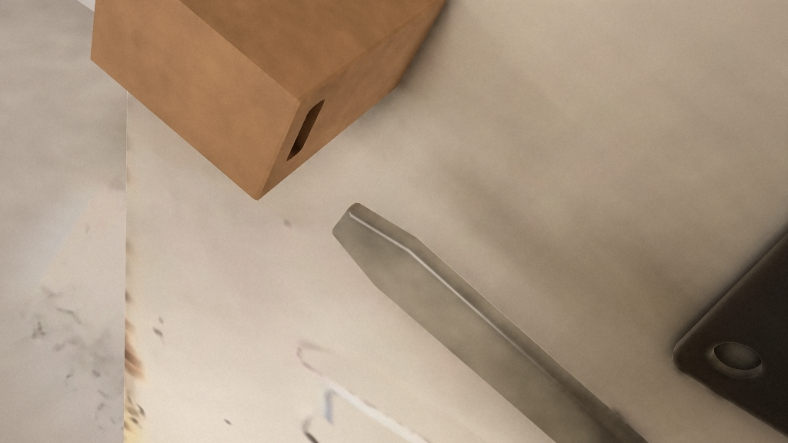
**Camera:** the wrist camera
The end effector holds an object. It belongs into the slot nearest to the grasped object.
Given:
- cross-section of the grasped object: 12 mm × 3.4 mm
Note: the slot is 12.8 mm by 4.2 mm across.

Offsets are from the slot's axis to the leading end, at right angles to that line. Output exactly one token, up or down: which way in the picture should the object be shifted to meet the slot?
up

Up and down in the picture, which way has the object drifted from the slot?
Down

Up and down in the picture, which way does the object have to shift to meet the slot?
Up

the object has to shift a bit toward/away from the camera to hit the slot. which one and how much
toward, 3 mm

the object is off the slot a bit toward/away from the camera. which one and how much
away, 3 mm

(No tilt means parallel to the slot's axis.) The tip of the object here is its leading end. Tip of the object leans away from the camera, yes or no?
No
